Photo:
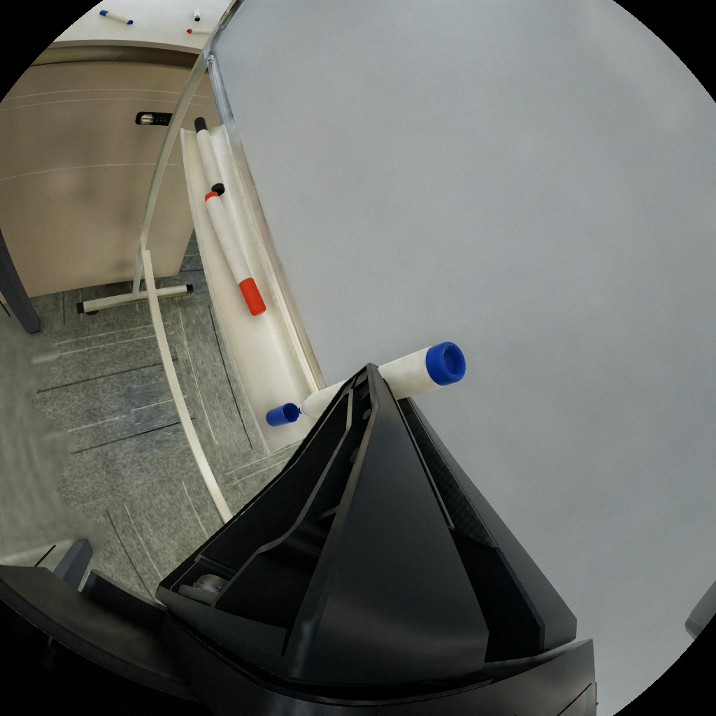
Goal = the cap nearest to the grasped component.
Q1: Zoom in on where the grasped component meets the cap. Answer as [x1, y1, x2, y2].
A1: [250, 360, 350, 460]
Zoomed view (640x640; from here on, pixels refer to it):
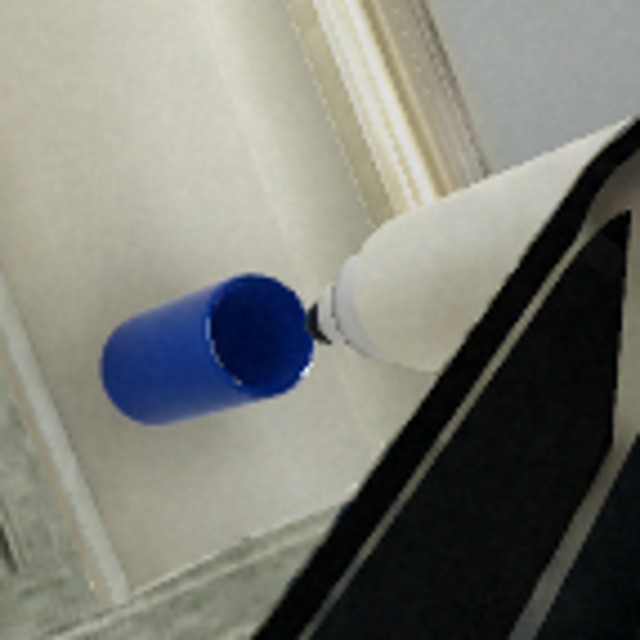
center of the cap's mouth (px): (260, 334)
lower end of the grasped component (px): (314, 325)
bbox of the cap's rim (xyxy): [211, 281, 307, 388]
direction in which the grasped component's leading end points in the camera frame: [-0.54, 0.26, 0.80]
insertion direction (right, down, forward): [-0.64, 0.30, 0.71]
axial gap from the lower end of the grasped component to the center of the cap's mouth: 11.9 mm
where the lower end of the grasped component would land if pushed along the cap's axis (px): (244, 347)
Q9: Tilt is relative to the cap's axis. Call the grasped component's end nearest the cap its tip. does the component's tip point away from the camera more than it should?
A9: yes
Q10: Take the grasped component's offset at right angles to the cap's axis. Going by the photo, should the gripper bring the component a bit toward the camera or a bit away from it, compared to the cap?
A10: A bit away from the camera, 1.8 mm.
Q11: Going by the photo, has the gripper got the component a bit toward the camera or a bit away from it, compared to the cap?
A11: A bit toward the camera, 1.8 mm.
